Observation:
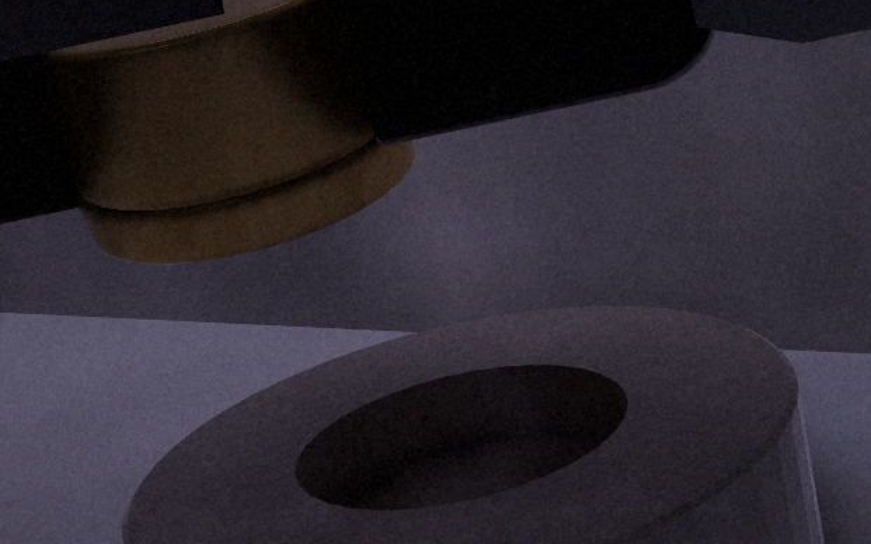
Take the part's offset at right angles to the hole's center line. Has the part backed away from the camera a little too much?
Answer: Yes
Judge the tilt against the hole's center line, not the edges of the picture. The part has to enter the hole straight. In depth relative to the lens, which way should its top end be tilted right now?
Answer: Away from the lens
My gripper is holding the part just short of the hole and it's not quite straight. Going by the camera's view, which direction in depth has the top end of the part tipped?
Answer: Toward the camera
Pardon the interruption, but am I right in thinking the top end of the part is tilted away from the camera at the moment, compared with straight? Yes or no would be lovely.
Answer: No
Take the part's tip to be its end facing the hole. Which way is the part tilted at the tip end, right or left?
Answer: Right
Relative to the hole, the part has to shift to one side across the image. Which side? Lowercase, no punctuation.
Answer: right
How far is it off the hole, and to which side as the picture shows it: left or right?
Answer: 15.6 mm to the left
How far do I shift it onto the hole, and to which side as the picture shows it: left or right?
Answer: 15.6 mm to the right
